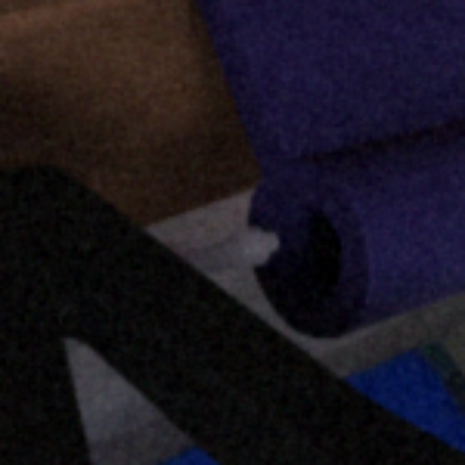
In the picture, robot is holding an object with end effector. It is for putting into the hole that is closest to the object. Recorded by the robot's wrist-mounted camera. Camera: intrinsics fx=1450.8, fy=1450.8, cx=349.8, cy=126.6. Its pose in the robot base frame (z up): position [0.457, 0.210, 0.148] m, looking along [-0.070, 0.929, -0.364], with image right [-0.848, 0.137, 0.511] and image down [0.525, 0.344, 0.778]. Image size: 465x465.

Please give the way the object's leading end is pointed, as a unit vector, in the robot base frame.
[-0.68, 0.73, -0.04]
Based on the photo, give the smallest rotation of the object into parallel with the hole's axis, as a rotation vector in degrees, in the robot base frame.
[2, 2, 5]
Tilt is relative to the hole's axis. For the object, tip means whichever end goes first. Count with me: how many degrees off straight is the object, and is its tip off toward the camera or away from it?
5 degrees, away from the camera.
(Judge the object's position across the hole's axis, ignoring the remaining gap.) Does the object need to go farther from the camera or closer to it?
Closer to the camera, by 2.7 mm.
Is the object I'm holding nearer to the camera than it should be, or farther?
It's farther than it should be.
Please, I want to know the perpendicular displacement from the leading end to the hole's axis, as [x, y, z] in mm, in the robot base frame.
[-1.1, -1.2, 3.0]
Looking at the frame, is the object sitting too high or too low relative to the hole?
Too high
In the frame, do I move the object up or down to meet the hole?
down
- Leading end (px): (271, 241)
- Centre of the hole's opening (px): (305, 250)
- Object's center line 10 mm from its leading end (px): (204, 260)
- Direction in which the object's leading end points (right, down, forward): [0.66, -0.14, 0.74]
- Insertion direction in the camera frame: [0.72, -0.16, 0.68]
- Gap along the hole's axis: 2.0 mm
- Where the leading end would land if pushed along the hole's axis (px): (285, 237)
